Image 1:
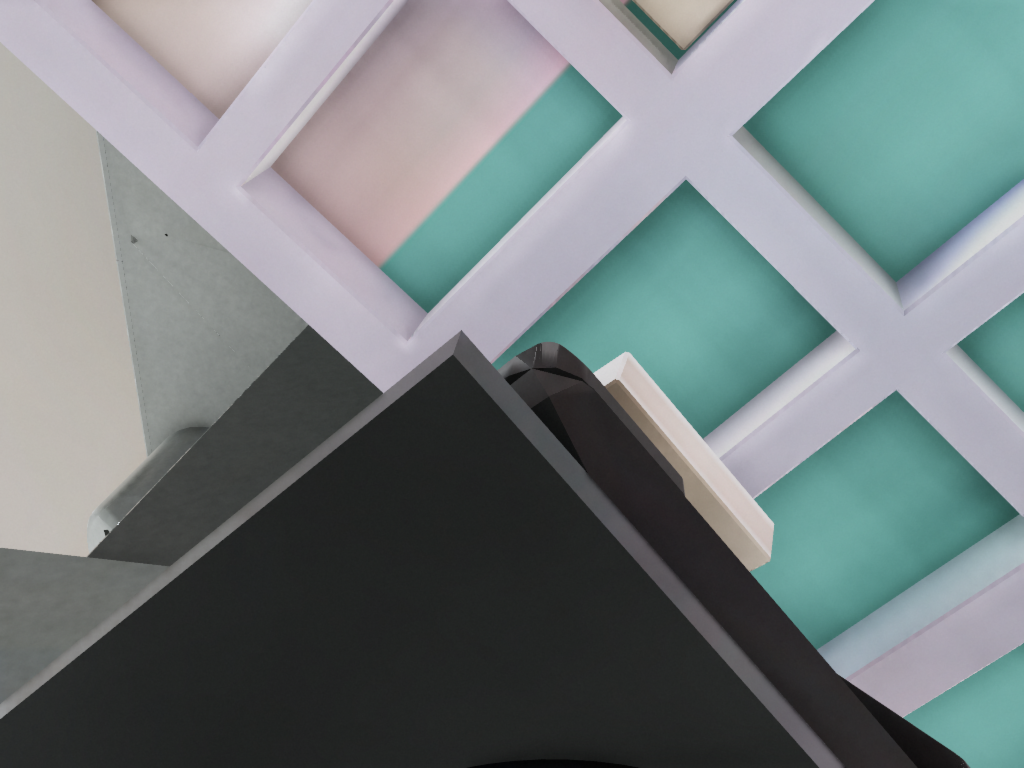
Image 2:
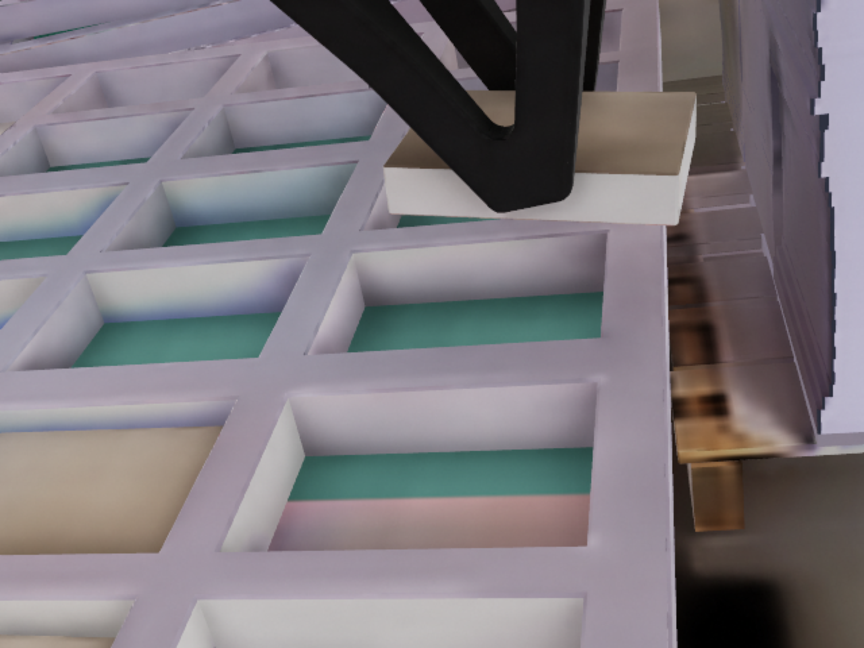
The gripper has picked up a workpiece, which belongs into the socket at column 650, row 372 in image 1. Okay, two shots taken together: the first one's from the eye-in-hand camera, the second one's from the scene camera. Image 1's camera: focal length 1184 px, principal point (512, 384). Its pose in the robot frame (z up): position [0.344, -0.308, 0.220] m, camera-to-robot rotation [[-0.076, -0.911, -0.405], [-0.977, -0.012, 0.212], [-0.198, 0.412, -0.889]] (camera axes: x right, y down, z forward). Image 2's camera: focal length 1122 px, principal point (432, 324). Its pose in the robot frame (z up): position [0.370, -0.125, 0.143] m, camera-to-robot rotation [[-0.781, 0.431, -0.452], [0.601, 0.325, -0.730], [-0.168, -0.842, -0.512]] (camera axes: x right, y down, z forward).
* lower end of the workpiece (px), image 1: (577, 514)
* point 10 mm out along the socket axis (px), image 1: (644, 396)
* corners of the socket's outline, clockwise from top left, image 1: (459, 392), (685, 178), (858, 350), (619, 539)
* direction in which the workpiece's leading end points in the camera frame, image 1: [0.25, -0.46, 0.86]
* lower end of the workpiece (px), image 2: (547, 175)
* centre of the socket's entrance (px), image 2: (463, 290)
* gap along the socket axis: 21.2 mm
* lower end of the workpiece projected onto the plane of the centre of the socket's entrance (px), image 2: (559, 272)
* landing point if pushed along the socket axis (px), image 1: (594, 454)
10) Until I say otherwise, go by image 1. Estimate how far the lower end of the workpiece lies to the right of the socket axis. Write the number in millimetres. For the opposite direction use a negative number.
-5.7
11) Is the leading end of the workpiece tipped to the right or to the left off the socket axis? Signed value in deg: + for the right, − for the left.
2
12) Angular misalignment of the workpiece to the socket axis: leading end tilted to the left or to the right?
right
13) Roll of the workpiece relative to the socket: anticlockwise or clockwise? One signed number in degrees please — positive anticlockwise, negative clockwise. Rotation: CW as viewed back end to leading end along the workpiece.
-6
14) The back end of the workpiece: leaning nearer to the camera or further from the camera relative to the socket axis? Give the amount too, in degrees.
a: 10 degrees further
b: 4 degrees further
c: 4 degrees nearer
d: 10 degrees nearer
b
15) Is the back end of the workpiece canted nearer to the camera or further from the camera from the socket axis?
further
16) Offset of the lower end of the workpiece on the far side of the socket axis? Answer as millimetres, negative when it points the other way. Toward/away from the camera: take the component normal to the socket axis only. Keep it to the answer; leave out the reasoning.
18.7
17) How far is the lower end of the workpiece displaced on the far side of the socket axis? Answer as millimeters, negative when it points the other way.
18.7
